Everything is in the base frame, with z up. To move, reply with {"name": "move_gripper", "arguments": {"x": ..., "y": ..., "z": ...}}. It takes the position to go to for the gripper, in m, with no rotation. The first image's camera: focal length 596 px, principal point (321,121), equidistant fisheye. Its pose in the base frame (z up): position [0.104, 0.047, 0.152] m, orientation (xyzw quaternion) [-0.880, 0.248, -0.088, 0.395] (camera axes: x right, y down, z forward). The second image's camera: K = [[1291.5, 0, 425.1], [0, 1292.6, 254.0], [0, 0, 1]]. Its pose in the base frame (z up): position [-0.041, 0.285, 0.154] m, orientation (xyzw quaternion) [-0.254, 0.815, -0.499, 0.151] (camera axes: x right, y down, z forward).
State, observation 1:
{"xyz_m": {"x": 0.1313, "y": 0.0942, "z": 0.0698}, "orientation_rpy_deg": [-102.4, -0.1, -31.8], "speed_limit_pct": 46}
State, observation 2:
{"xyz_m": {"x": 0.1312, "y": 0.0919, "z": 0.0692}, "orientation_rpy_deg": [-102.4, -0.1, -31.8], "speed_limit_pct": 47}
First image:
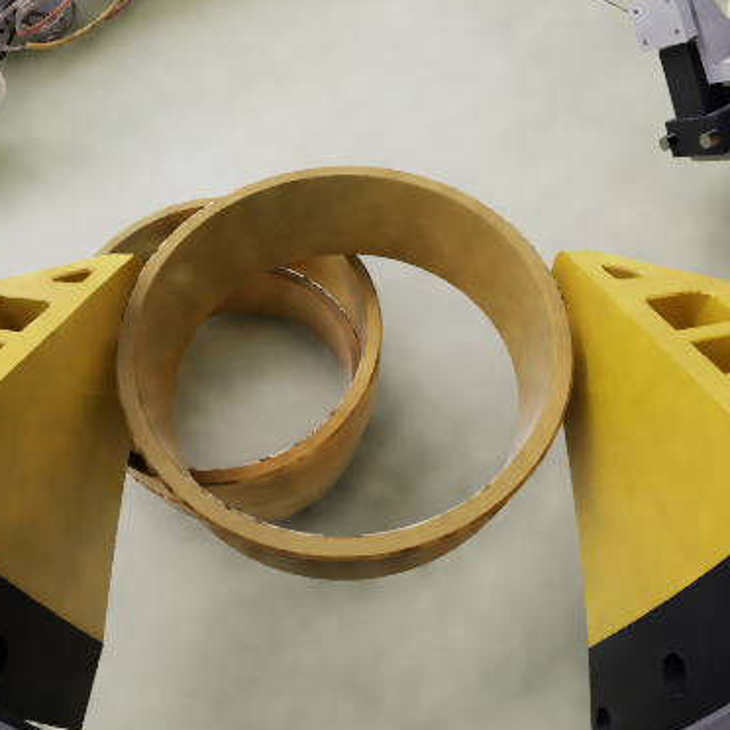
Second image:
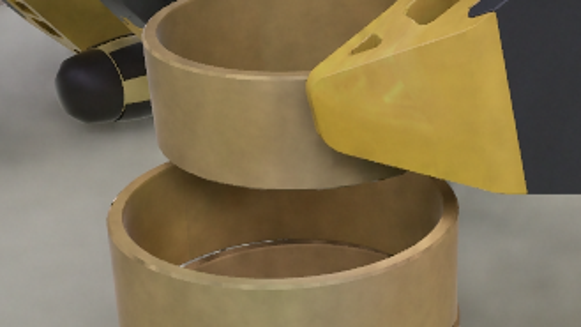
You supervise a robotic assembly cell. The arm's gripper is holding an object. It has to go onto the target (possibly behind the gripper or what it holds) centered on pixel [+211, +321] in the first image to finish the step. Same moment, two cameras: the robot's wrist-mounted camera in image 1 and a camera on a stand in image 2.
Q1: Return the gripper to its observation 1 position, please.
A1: {"name": "move_gripper", "arguments": {"x": 0.1313, "y": 0.0942, "z": 0.0698}}
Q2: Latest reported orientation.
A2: [-102.4, -0.1, -31.8]
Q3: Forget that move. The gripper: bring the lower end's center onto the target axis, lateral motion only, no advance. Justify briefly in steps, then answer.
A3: Now at {"x": 0.1312, "y": 0.0919, "z": 0.0692}
Move by {"x": -0.0143, "y": 0.0282, "z": 0.0000}
x: 0.1312 - 0.0143 = 0.1169
y: 0.0919 + 0.0282 = 0.1201
z: 0.0692 + 0.0000 = 0.0692
Answer: {"name": "move_gripper", "arguments": {"x": 0.1169, "y": 0.1201, "z": 0.0692}}
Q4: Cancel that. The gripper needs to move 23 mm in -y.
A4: {"name": "move_gripper", "arguments": {"x": 0.1312, "y": 0.0689, "z": 0.0692}}
